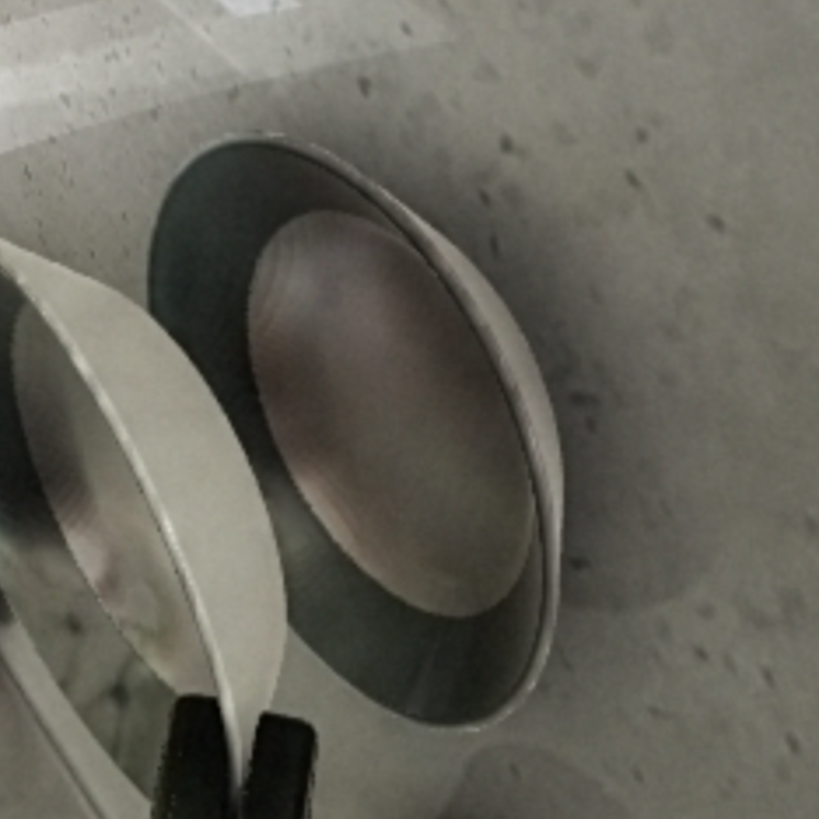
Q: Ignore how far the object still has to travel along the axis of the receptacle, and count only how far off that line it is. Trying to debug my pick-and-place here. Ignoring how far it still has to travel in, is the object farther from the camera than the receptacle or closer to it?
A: Farther
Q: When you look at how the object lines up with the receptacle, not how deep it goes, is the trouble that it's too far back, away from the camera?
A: Yes
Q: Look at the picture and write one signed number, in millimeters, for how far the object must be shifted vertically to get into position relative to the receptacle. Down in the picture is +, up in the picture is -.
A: +4.0 mm
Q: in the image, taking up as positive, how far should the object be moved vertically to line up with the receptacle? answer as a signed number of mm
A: -4.0 mm
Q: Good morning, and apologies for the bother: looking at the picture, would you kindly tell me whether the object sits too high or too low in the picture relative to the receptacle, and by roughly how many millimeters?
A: Too high, by 4.0 mm
